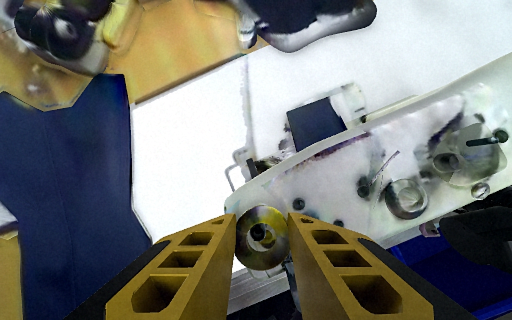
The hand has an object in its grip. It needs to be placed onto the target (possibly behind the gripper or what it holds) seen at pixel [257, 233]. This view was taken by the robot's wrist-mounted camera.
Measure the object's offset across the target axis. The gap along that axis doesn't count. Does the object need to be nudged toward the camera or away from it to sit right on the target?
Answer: Away from it
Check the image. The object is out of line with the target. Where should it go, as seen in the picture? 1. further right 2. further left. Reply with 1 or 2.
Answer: 2
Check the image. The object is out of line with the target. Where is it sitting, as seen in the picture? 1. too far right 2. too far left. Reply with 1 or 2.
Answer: 1
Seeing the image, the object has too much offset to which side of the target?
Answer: The right
